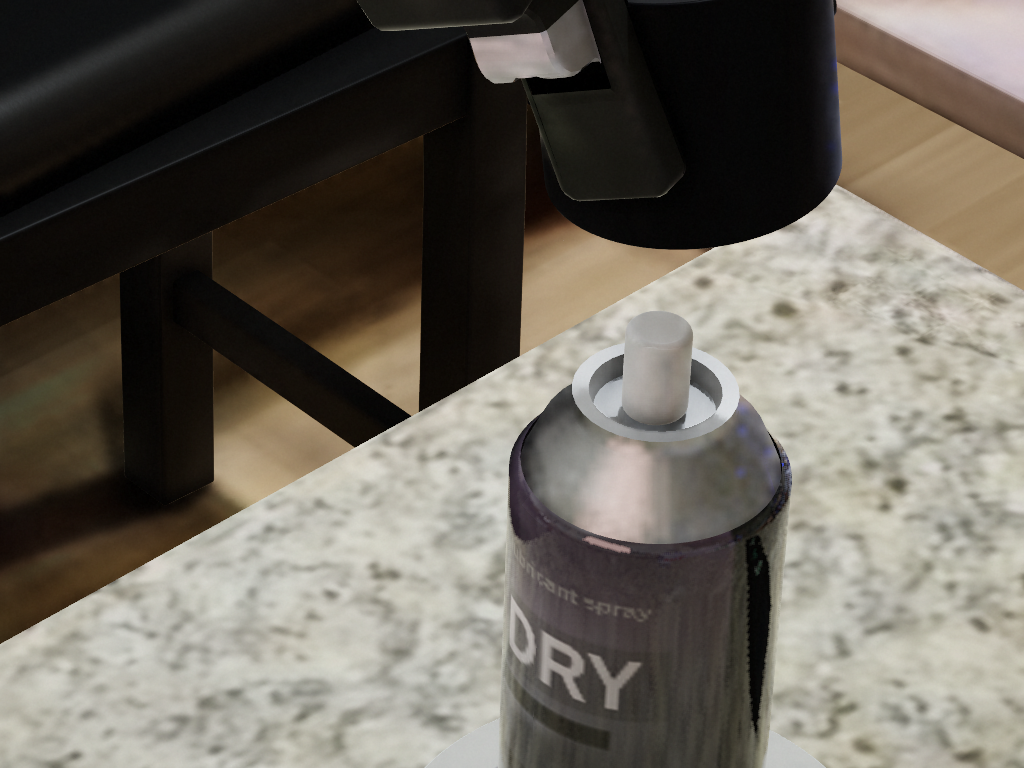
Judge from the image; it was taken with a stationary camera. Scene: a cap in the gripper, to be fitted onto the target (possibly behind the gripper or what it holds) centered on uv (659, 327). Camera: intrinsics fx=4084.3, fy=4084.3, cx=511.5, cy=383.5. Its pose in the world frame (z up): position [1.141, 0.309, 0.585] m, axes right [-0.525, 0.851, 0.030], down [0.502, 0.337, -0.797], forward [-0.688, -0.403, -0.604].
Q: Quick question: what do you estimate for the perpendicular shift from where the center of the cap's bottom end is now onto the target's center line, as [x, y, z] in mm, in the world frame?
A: [4.4, -2.2, 0.0]
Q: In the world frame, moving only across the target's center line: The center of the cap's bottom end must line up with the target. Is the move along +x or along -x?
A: +x
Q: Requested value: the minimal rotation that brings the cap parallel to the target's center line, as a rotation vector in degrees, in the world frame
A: [-7, -2, 0]
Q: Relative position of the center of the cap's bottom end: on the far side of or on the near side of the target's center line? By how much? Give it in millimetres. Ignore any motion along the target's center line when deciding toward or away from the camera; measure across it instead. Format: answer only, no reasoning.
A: Far side, 2.9 mm
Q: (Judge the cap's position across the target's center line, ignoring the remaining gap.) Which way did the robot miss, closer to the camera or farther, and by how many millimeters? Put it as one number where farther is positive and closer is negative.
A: +2.9 mm
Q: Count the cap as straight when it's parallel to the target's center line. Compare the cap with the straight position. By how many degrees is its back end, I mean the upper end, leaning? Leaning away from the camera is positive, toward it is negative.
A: +2°
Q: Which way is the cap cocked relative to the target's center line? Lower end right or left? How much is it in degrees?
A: Right, 7°
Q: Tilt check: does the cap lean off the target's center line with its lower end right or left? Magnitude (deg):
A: Right, 7°
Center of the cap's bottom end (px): (693, 168)
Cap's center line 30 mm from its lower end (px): (681, 17)
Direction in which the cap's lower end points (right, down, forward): [0.09, 0.82, 0.57]
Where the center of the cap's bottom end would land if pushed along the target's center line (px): (682, 319)
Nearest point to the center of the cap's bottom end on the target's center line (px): (669, 176)
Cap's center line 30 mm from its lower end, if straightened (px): (703, 20)
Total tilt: 7°
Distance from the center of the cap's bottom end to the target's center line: 4.9 mm
